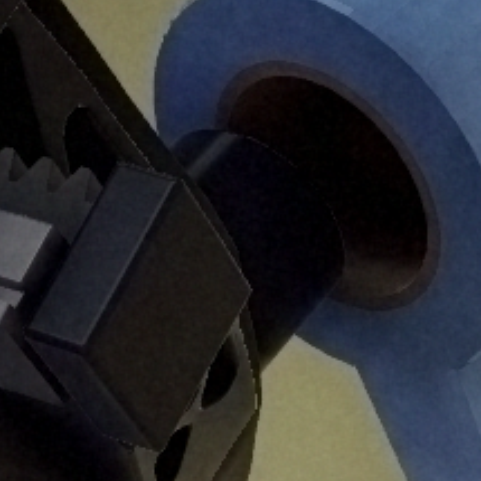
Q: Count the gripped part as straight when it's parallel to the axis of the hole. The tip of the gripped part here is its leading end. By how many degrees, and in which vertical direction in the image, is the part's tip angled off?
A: 8° up
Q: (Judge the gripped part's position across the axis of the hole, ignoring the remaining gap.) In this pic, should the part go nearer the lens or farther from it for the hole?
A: Nearer
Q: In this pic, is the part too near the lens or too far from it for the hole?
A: Too far
